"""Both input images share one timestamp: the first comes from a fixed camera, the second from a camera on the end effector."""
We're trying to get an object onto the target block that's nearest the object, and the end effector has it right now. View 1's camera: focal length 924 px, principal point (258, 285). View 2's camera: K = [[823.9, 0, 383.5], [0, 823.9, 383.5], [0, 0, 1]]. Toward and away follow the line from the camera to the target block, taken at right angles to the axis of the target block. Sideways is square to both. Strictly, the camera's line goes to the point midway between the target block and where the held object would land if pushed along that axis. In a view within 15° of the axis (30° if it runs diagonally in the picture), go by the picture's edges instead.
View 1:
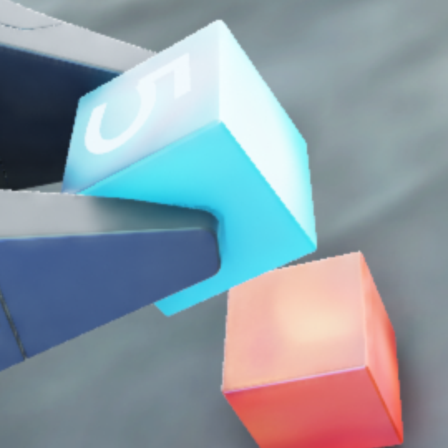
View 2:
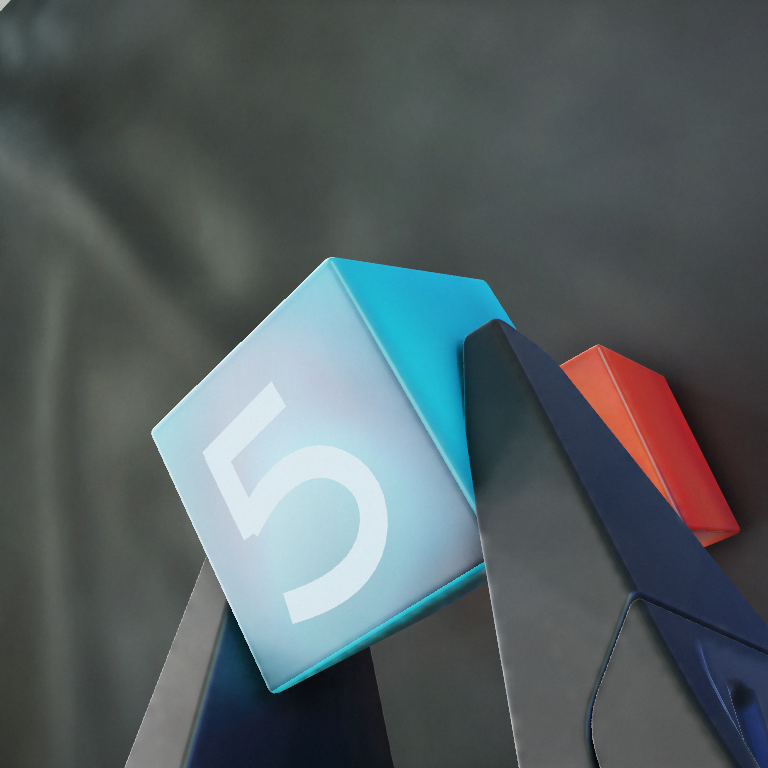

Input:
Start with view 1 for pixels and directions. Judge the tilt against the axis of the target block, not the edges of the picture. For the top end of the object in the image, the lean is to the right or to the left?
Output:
left
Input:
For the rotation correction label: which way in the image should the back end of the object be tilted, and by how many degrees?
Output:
Right, 9.0°
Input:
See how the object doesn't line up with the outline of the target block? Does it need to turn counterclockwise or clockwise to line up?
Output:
clockwise
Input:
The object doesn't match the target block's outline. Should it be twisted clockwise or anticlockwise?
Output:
clockwise
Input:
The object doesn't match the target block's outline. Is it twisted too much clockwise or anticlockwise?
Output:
anticlockwise
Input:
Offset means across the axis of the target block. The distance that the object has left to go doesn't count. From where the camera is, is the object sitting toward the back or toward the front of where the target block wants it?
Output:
front
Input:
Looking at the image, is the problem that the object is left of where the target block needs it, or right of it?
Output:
It's left of it.
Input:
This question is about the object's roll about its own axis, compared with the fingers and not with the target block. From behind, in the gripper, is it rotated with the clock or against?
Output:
against
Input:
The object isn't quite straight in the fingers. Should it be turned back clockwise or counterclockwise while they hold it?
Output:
It should be turned back clockwise, 7.6 degrees.
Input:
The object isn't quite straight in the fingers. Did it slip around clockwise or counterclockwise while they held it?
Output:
It slipped around counterclockwise, 7.6 degrees.
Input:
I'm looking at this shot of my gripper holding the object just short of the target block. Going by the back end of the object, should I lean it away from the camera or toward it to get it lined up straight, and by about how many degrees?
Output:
Toward the camera, 7.1°
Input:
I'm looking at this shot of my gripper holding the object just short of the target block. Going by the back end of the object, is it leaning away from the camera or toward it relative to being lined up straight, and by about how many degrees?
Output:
Away from the camera, 7.1°
